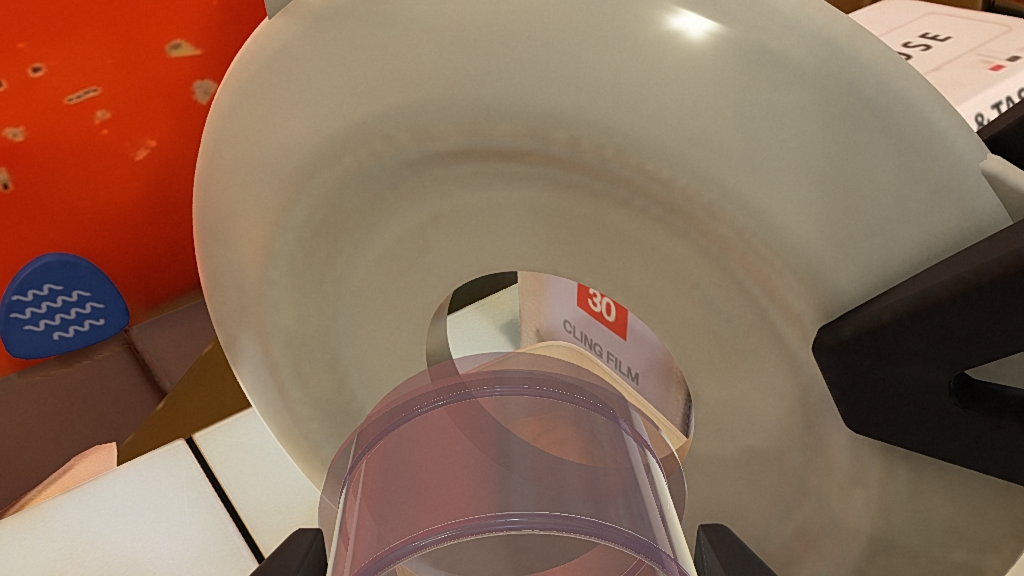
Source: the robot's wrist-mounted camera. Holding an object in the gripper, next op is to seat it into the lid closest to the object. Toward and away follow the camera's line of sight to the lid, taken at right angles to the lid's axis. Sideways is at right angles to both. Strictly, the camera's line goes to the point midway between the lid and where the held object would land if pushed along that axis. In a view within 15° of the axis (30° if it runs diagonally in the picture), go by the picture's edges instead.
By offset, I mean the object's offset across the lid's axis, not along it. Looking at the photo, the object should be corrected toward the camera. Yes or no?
No

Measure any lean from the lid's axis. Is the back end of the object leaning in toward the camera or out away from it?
toward

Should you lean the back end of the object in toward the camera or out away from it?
away

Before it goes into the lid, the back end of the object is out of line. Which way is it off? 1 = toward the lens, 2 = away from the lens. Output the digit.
1

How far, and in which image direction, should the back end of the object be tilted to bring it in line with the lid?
23.4° to the left

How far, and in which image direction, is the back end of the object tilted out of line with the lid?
23.4° to the right
